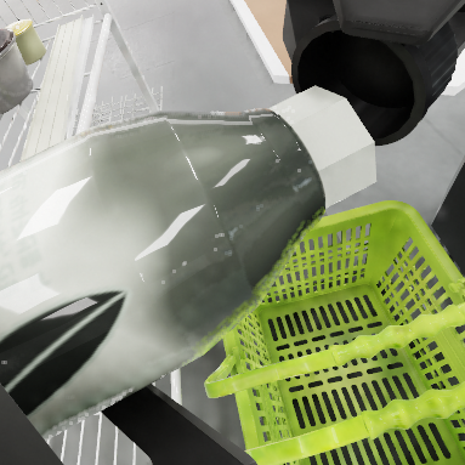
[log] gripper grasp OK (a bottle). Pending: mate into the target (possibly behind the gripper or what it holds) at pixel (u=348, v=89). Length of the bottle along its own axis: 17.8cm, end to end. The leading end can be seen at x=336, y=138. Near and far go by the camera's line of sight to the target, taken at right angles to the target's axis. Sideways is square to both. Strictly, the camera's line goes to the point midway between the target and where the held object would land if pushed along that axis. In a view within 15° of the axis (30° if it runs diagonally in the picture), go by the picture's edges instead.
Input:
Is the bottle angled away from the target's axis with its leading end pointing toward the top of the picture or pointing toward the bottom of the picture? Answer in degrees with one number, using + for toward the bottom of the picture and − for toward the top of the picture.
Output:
17

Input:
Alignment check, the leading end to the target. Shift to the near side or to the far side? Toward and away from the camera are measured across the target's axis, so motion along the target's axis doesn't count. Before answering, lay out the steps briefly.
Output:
Leading end at x=336, y=138, target at x=348, y=89
Gap along the axis ≈ 8.5 mm
Pushed straight in, it lands at x=357, y=117
Its miss has a component of 16.3 px to the far side
Scale that way ≈ 3.22 px/mm
Offset = 16.3 / 3.22 = 5.1 mm
Answer: Near side

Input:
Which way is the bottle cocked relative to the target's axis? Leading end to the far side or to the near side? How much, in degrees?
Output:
Near side, 11 deg

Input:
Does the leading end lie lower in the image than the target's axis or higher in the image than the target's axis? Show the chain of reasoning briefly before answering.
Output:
Leading end at x=336, y=138, target at x=348, y=89
Gap along the axis ≈ 8.5 mm
Pushed straight in, it lands at x=357, y=117
Its miss has a component of 26.4 px toward the bottom of the picture
Scale that way ≈ 4.3 px/mm
Offset = 26.4 / 4.3 = 6.1 mm
Answer: Lower

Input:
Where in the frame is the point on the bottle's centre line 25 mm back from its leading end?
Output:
x=242, y=187

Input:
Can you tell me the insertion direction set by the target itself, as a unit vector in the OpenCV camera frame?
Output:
[0.72, -0.63, 0.30]

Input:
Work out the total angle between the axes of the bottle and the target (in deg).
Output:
20 deg
